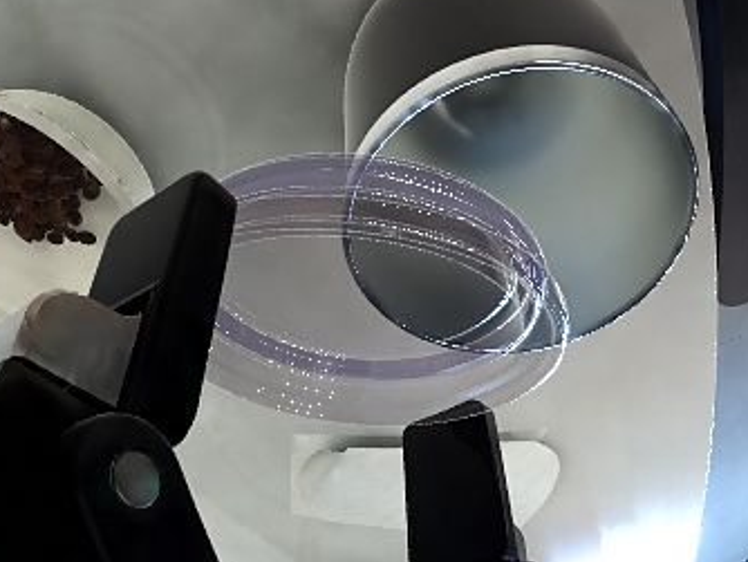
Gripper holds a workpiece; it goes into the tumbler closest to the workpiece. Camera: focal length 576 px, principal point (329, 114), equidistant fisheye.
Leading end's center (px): (357, 277)
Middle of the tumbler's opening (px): (528, 235)
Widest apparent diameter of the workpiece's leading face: 354 px
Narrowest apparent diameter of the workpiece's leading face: 202 px
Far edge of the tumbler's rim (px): (521, 349)
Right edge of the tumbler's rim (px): (690, 213)
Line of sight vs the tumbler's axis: 40.9 degrees
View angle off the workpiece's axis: 56.9 degrees
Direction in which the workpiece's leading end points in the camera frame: [0.13, -0.65, 0.75]
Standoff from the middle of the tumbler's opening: 11 mm
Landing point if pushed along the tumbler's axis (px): (361, 242)
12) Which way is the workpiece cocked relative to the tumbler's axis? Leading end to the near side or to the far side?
Near side
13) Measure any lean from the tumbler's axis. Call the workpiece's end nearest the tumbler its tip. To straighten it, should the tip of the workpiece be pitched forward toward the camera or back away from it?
The tip should be pitched back away from the camera.
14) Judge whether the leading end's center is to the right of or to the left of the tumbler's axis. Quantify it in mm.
35 mm left
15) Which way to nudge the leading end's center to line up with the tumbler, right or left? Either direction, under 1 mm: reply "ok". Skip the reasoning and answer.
Right
